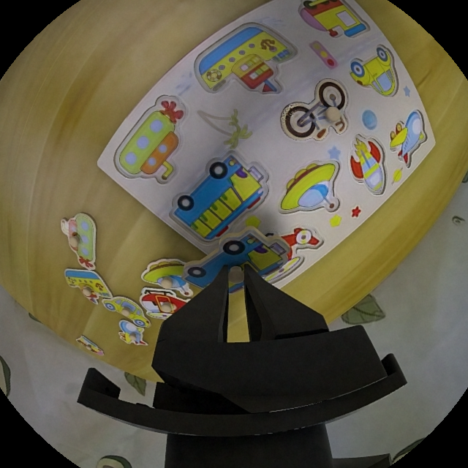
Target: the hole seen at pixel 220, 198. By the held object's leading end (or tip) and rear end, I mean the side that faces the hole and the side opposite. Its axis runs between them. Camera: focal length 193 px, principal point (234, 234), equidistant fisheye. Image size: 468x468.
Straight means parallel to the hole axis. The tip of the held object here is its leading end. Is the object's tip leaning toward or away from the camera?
It's leaning toward the camera.
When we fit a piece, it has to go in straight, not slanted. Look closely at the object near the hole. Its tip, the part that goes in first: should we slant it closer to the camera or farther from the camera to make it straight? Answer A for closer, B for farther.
B
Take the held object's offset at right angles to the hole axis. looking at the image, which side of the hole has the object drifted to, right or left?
right
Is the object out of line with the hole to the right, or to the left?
right
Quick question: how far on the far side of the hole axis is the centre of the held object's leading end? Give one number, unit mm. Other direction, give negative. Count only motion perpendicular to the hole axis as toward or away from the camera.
38.9
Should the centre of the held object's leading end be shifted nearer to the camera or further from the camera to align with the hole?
nearer
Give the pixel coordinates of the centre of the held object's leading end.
(235, 264)
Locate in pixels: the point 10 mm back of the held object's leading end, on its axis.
(235, 276)
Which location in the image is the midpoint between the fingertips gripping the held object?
(236, 271)
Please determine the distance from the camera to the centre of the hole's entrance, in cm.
14.9 cm
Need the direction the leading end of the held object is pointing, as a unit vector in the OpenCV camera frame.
[-0.04, -0.69, 0.73]
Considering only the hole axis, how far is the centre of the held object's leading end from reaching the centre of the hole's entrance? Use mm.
Hard to tell at this size: roughly 19 to 35 mm. A closer look would settle it.
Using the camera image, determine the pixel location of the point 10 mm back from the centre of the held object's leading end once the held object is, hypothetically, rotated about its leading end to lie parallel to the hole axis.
(235, 273)
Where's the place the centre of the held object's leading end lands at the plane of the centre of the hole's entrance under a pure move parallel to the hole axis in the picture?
(232, 241)
